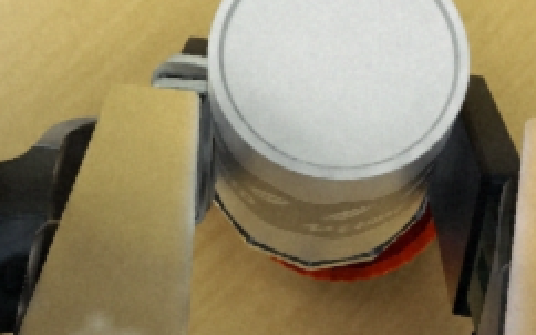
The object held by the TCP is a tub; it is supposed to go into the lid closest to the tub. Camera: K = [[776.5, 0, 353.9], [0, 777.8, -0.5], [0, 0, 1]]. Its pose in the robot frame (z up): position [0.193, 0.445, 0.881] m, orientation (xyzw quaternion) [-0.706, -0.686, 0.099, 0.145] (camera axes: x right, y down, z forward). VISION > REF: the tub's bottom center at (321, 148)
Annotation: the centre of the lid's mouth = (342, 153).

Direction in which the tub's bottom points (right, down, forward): [-0.09, 0.45, 0.89]
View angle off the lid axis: 9.2 degrees
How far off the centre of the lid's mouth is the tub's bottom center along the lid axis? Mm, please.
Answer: Hard to tell when looking along the axis: about 3 to 21 mm. A look from the side would help.
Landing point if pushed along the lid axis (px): (320, 159)
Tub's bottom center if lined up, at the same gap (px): (346, 141)
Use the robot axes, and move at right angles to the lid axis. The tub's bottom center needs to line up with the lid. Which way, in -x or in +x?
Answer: -x
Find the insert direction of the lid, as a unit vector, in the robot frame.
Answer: [0.00, 0.00, -1.00]
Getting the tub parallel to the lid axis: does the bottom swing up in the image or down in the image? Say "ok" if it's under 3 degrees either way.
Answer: Up
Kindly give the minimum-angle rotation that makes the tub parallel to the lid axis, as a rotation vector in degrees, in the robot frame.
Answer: [2, 7, 0]
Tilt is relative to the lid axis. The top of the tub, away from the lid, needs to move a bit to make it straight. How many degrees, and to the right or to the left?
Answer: 1.8° to the left
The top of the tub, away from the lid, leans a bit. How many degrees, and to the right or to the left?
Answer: 1.8° to the right
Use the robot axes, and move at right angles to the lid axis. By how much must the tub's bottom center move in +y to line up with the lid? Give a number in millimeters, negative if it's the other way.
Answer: +4.9
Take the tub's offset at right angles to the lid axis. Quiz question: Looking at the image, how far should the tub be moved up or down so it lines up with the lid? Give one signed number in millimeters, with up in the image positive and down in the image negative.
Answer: +1.4 mm
